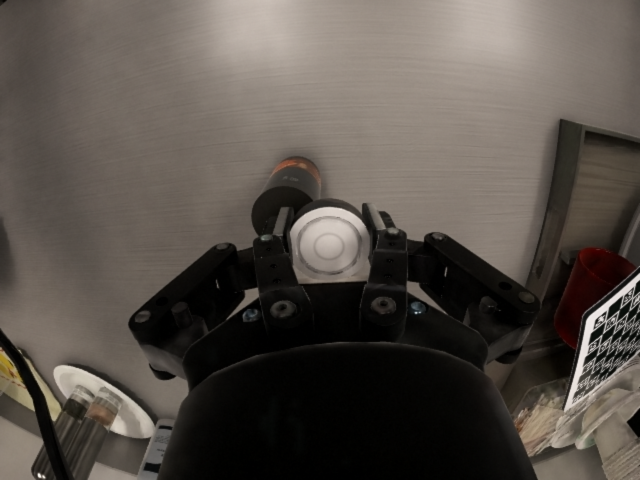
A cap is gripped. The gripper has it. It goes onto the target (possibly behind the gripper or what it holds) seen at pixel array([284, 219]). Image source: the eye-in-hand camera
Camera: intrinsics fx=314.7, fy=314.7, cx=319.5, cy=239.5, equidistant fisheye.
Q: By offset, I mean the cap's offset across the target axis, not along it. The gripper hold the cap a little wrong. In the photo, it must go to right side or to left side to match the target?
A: Left side
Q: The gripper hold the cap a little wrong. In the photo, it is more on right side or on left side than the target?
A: Right side
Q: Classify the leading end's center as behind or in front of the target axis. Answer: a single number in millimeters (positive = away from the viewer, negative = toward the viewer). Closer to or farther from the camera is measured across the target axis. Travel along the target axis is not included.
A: -4.1
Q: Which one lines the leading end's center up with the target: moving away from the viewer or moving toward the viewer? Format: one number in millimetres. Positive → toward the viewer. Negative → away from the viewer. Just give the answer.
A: -4.1
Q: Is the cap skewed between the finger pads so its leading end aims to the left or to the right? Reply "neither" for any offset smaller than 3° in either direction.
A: neither
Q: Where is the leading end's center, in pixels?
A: x=328, y=235
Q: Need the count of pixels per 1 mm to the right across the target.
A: 1.7
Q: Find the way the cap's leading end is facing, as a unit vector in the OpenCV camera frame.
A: [0.02, -0.46, 0.89]
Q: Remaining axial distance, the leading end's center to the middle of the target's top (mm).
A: 22.6 mm
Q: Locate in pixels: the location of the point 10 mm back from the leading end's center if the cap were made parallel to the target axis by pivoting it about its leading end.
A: x=329, y=244
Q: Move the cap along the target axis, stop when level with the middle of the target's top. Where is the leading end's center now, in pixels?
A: x=328, y=218
